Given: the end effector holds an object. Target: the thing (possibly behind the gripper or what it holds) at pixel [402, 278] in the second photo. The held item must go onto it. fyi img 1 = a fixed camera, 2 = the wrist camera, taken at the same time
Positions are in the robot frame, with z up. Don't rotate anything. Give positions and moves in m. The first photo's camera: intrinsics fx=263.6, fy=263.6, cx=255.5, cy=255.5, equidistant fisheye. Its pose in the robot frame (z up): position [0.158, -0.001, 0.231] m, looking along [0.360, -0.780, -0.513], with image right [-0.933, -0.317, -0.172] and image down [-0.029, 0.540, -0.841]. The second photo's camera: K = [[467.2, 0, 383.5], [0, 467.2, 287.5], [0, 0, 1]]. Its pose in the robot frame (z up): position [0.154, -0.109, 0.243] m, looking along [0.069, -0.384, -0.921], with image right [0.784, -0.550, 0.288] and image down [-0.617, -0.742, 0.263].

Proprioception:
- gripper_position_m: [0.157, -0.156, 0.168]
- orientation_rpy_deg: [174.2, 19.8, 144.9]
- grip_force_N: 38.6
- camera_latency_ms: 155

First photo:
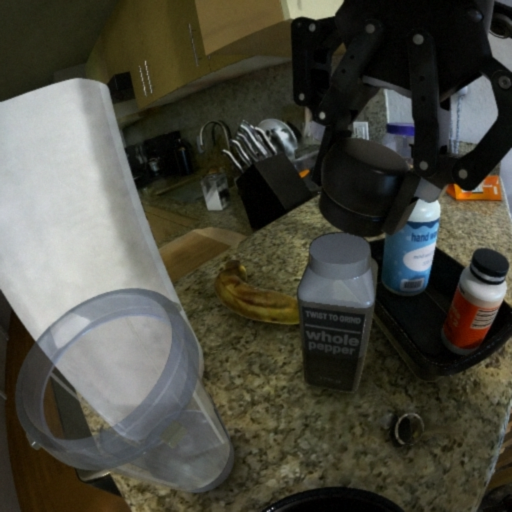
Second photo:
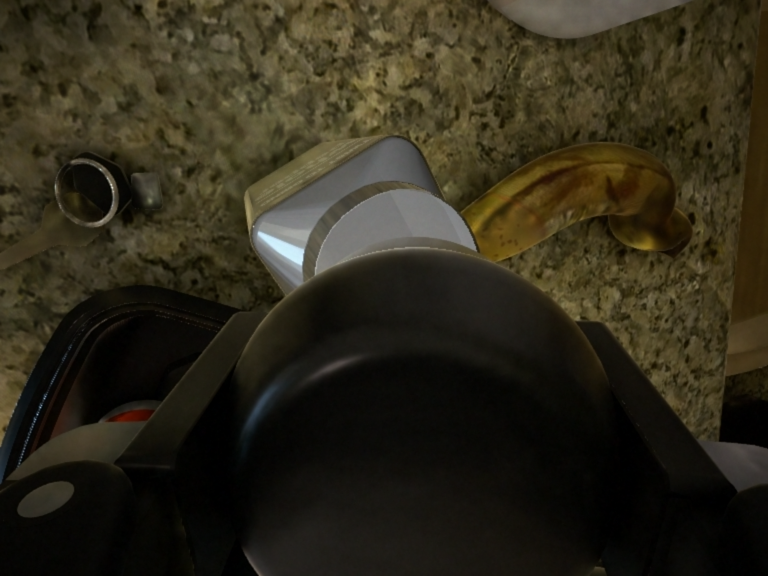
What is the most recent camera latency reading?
155 ms

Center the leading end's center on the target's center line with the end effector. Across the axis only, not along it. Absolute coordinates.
[0.167, -0.151, 0.168]
